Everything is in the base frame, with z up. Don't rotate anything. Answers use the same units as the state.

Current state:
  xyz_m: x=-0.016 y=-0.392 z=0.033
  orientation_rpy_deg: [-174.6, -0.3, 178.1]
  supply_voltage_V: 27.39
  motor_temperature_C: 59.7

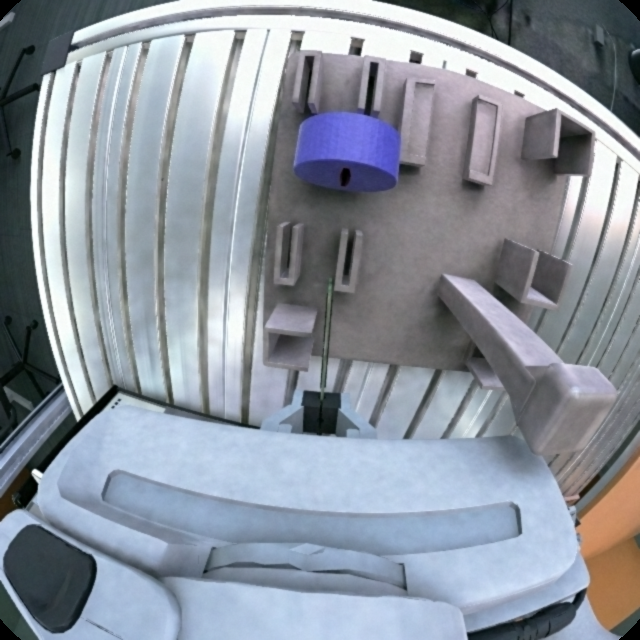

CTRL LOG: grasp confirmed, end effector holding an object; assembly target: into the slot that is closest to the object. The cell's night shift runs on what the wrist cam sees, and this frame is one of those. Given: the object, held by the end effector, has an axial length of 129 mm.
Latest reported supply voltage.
27.39 V

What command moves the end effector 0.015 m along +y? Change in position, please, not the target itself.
x=0.000 y=0.015 z=0.000
